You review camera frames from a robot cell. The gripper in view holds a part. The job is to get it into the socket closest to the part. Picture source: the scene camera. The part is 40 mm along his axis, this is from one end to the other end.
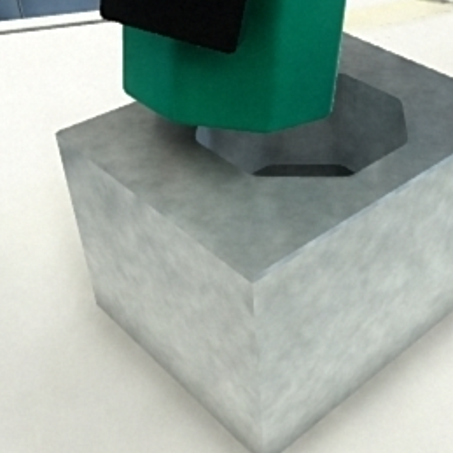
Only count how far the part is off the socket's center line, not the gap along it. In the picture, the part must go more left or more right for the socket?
More right
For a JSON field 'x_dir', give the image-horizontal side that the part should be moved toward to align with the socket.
right
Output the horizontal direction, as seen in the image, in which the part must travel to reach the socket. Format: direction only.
right
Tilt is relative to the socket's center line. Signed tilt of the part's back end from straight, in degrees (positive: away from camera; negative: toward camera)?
+7°
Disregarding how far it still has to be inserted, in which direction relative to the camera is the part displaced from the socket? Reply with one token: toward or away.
away
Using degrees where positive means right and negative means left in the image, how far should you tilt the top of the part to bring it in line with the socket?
-7°
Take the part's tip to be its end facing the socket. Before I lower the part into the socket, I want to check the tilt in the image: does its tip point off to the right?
No
